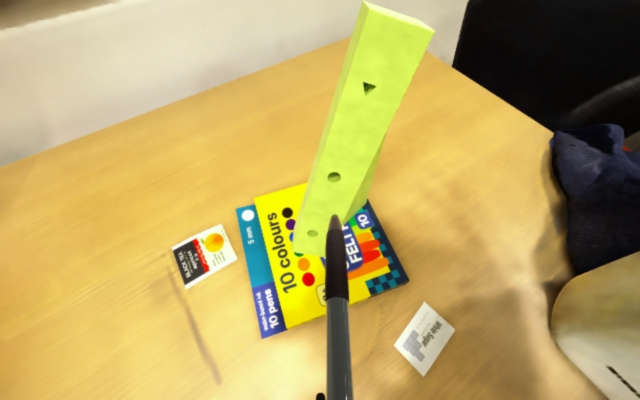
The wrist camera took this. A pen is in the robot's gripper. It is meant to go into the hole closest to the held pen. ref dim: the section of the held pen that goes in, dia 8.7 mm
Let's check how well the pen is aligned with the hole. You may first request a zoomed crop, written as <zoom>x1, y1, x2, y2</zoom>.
<zoom>270, 140, 390, 260</zoom>
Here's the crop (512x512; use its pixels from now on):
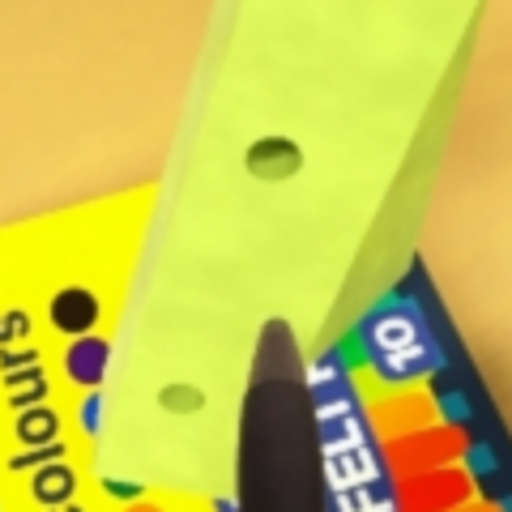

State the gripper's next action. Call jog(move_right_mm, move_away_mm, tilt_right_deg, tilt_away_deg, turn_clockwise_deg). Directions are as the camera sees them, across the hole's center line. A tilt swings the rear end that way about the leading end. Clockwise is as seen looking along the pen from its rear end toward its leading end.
jog(0.3, 2.9, 0, 0, 0)
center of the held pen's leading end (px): (276, 326)
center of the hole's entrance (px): (273, 159)
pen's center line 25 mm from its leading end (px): (279, 472)
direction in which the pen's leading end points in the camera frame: [0.02, -0.68, 0.74]
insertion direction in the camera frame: [0.02, -0.68, 0.73]
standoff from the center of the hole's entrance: 41.7 mm
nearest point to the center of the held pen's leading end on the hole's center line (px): (279, 340)
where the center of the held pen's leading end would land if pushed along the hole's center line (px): (271, 145)
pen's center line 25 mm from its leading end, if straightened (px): (280, 472)
